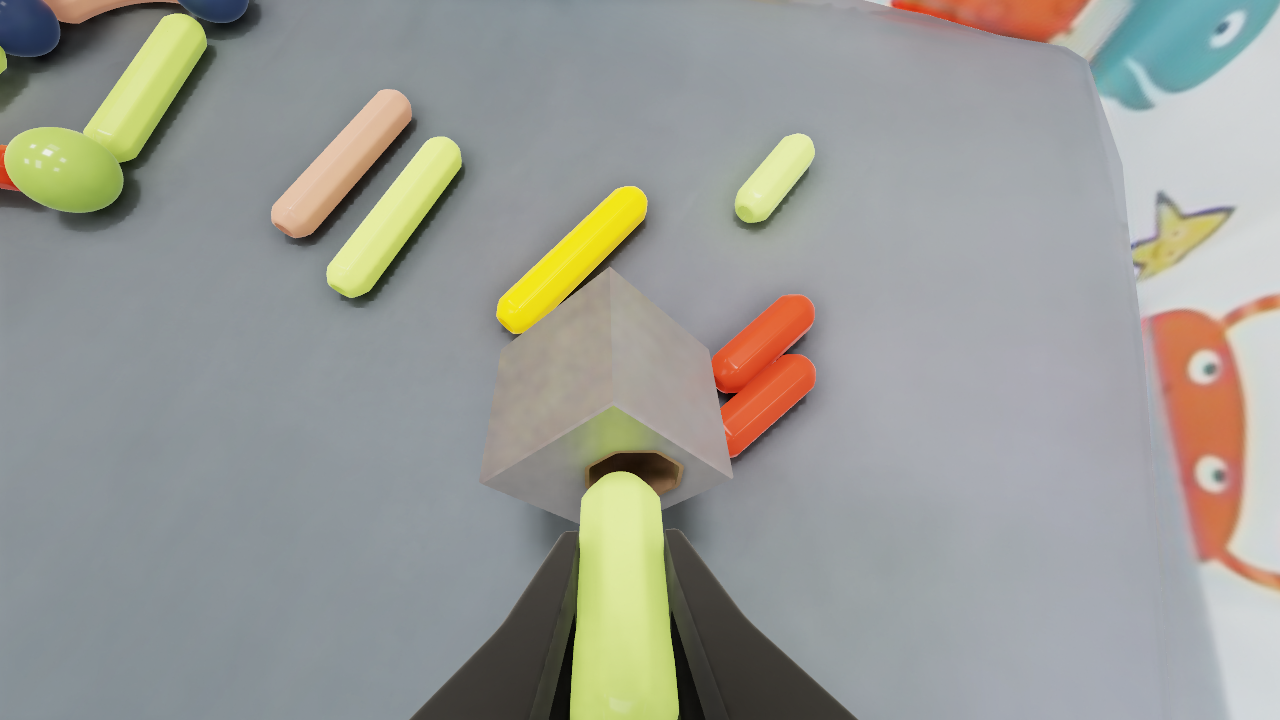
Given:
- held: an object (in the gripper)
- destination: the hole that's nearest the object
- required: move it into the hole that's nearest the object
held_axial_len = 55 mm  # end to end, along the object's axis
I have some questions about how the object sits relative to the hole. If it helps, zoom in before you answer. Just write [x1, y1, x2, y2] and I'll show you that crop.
[290, 260, 750, 720]
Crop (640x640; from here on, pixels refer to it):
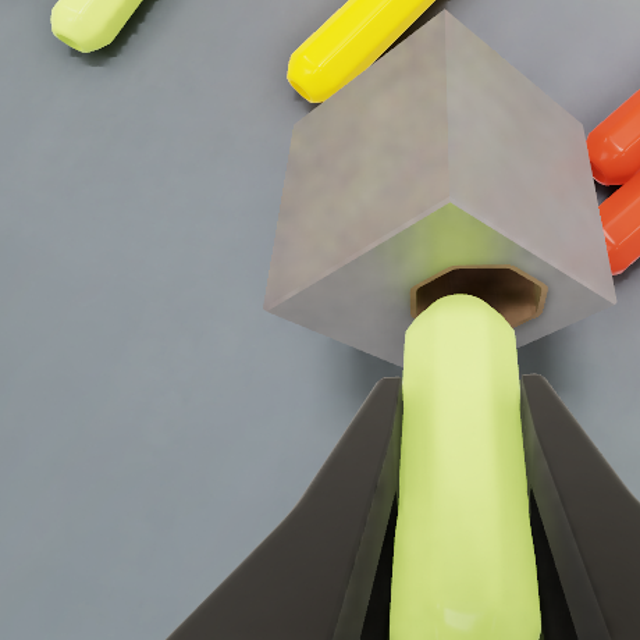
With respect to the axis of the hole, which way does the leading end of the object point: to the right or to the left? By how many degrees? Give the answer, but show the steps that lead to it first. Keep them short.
Leading end at (459, 314)
30 mm back along its center line: (462, 487)
If it were straight, that would be at (465, 502)
The difference has a component of 1.9 px to the left
At about 7.1 px/mm, that's 1.9 / 7.1 = 0.3 mm
Its back end leans asin(0.3 / 30) = 1° that way, so its leading end points to the right
Answer: Right, 1 degree
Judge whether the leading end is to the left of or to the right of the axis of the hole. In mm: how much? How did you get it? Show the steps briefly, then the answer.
Leading end at (459, 314), hole at (478, 301)
Gap along the axis ≈ 1.4 mm
Pushed straight in, it lands at (459, 307)
Its miss has a component of 19.4 px to the left
Scale that way ≈ 5.84 px/mm
Offset = 19.4 / 5.84 = 3.3 mm
Answer: Left, 3.3 mm
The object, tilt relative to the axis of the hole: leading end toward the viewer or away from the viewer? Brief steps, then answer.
If it were straight, the object would be seen about 61° from end-on
It's seen about 51° from end-on
Its back end leans 61 - 51 = 10° toward the viewer, so its leading end points away from the viewer
Answer: Away
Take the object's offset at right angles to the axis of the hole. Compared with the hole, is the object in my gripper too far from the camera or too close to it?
It's too far from the camera.
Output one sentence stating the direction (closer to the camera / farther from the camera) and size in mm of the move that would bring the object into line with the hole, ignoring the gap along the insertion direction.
Move it 1.6 mm closer to the camera.
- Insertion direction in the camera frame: [-0.05, -0.74, 0.67]
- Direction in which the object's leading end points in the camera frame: [-0.04, -0.61, 0.79]
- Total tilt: 10 degrees
